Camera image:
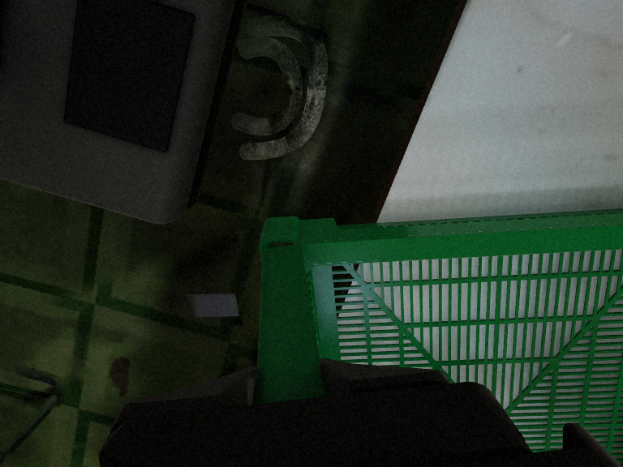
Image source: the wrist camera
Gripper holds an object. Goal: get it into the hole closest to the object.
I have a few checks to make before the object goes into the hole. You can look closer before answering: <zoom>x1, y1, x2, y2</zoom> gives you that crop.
<zoom>200, 220, 350, 370</zoom>
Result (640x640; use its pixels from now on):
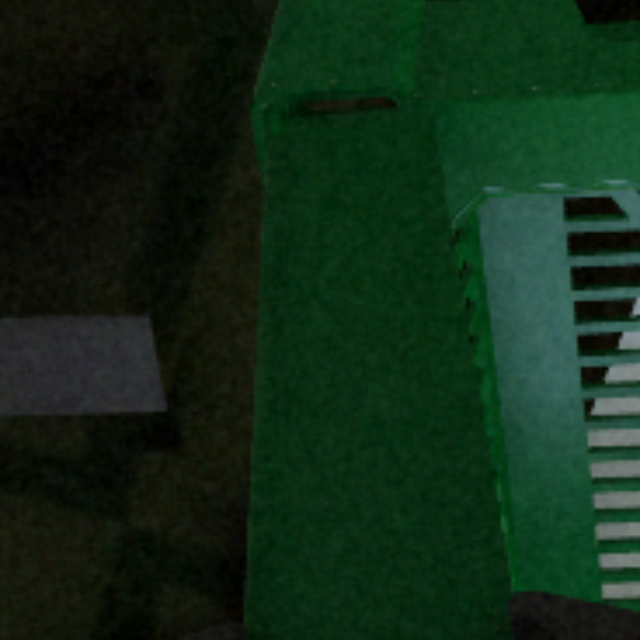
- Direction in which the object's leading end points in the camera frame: [-0.06, -0.25, 0.97]
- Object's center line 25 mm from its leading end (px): [357, 244]
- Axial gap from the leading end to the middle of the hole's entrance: 4.9 mm
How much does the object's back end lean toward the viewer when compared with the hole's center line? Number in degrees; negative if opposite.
16
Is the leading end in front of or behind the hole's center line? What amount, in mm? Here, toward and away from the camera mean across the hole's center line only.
1.1 mm in front
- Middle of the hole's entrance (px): [337, 158]
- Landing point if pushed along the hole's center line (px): [357, 154]
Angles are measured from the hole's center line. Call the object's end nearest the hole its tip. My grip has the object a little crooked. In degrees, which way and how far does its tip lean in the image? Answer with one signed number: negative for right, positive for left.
4°
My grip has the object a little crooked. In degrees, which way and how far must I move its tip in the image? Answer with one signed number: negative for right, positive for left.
-4°
